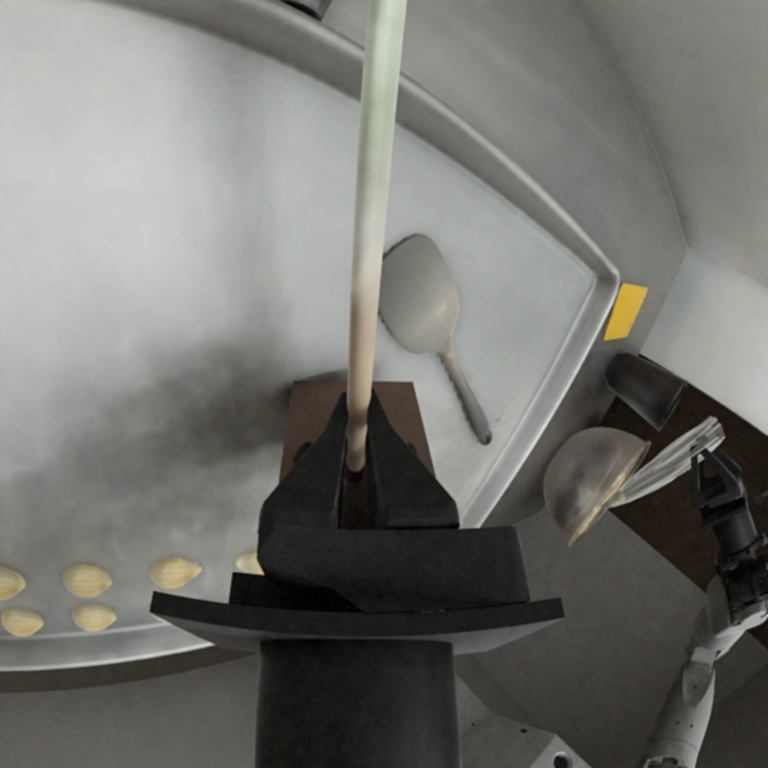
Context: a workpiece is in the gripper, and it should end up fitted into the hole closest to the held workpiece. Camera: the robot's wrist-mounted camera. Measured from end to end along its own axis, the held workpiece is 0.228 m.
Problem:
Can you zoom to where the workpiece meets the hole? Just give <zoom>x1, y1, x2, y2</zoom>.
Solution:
<zoom>210, 260, 450, 500</zoom>
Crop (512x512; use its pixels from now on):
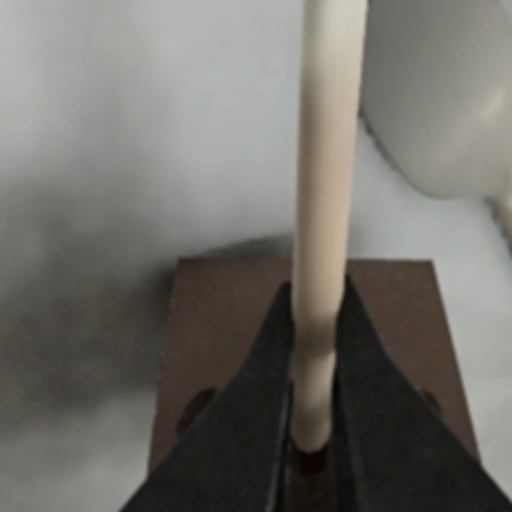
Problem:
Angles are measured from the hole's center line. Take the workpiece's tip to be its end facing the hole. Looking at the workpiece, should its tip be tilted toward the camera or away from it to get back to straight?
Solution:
toward
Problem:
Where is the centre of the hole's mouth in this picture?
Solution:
(311, 430)
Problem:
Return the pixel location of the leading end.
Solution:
(311, 425)
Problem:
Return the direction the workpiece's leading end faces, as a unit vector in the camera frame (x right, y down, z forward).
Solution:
[-0.08, 0.73, 0.68]
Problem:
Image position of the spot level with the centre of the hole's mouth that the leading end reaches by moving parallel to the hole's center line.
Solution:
(311, 429)
